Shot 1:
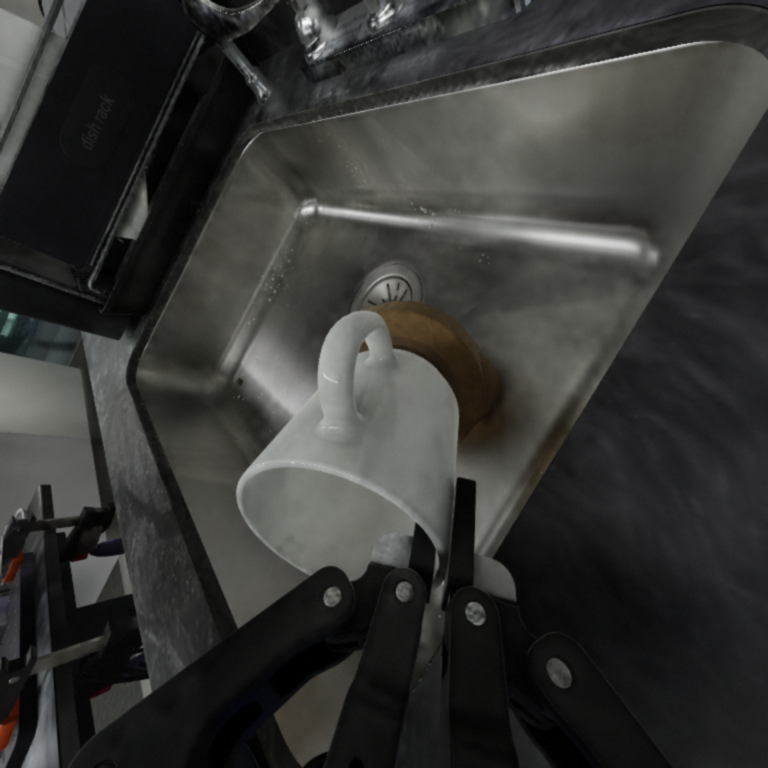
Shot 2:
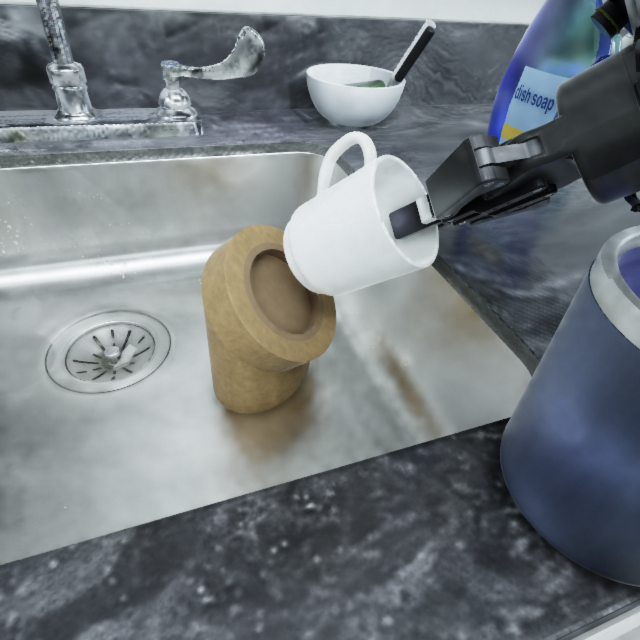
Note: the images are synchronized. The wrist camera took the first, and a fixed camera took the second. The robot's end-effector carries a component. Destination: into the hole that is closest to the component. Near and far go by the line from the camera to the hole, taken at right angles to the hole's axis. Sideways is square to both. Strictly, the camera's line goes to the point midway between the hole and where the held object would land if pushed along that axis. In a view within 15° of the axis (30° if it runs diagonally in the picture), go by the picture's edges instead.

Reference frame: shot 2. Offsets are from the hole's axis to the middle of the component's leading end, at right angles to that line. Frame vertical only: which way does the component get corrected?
Toward the bottom

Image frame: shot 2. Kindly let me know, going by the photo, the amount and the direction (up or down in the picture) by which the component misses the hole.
Up, 14.1 mm

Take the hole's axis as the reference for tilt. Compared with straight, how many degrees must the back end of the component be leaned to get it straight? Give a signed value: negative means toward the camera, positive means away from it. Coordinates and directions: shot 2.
+4°

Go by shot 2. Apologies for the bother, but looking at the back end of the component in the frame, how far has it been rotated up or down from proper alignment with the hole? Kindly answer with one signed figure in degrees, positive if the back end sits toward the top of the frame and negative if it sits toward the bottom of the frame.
-5°

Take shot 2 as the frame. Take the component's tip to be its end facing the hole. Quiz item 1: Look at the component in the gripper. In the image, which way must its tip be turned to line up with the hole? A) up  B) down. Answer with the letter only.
B

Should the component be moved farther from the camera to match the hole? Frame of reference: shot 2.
No

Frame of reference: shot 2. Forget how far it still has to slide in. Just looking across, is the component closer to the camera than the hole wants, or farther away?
farther away
